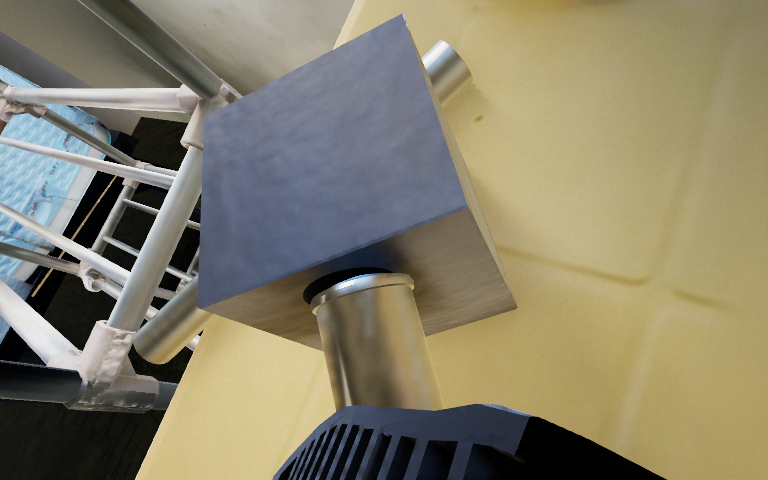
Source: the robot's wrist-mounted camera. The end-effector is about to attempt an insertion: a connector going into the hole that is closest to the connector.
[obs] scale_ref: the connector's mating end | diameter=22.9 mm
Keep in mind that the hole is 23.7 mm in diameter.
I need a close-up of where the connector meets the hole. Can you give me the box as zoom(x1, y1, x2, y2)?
zoom(260, 160, 540, 440)
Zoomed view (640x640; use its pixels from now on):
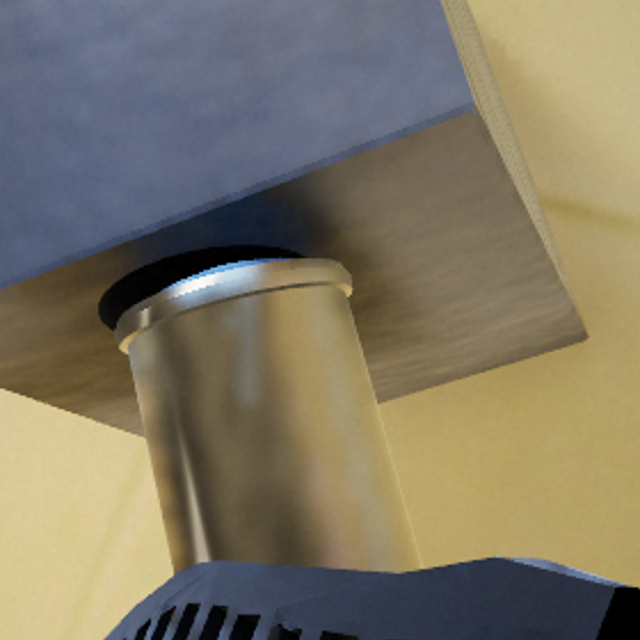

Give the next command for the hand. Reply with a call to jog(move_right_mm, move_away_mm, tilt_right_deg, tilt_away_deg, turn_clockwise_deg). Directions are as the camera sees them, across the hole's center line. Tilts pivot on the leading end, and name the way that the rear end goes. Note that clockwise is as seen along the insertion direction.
jog(-1.8, 9.5, -4, -11, 0)
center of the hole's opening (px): (211, 297)
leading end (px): (225, 272)
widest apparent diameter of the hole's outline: 225 px
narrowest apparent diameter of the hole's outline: 90 px
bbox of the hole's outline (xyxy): [98, 245, 321, 342]
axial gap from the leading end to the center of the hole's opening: 1.7 mm
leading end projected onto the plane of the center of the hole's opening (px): (223, 256)
